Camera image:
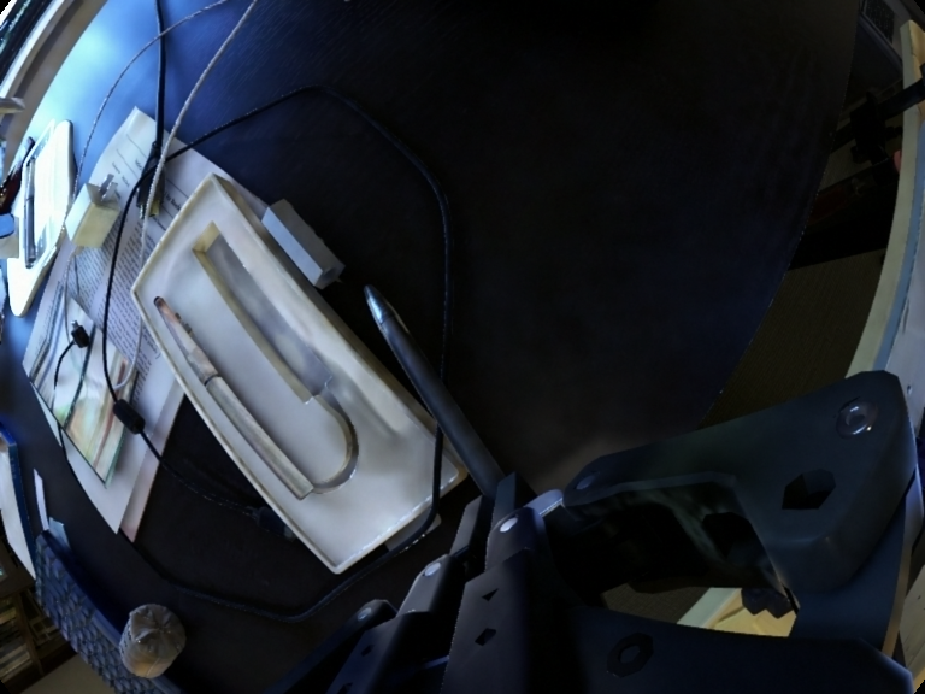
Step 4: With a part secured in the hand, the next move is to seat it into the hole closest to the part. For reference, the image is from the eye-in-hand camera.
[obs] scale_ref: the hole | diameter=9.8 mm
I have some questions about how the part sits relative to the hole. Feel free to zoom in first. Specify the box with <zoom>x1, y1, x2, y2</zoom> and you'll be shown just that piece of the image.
<zoom>270, 240, 420, 390</zoom>
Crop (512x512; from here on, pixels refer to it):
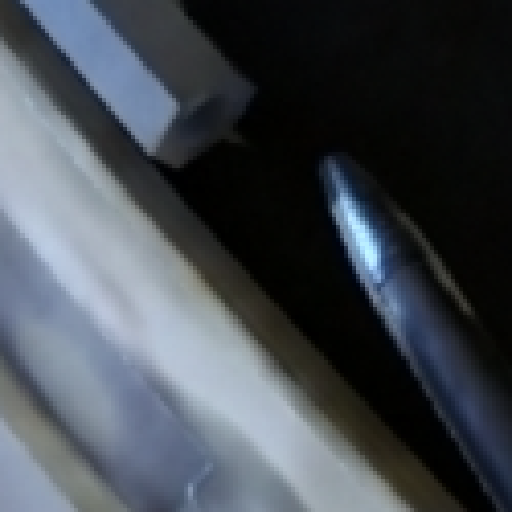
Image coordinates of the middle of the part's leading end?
[335, 164]
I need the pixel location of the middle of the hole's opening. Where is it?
[205, 121]
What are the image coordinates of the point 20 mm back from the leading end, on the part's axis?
[404, 278]
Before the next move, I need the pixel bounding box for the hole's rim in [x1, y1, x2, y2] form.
[174, 92, 235, 149]
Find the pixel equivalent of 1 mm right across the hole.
7.9
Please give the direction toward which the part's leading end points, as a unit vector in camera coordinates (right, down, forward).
[-0.53, -0.74, 0.41]
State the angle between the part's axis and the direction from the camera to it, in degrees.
51
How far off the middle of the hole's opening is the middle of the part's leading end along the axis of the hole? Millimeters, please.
16 mm
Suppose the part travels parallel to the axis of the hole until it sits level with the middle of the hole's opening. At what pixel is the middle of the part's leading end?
[256, 77]
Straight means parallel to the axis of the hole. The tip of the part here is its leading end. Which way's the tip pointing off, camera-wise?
Away from the camera.
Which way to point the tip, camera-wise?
Toward the camera.
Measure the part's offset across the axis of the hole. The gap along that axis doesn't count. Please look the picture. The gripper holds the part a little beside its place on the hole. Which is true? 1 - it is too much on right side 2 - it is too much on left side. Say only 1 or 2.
1
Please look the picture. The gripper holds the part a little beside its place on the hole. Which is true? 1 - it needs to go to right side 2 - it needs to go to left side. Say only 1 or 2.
2
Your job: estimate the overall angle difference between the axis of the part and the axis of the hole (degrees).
23
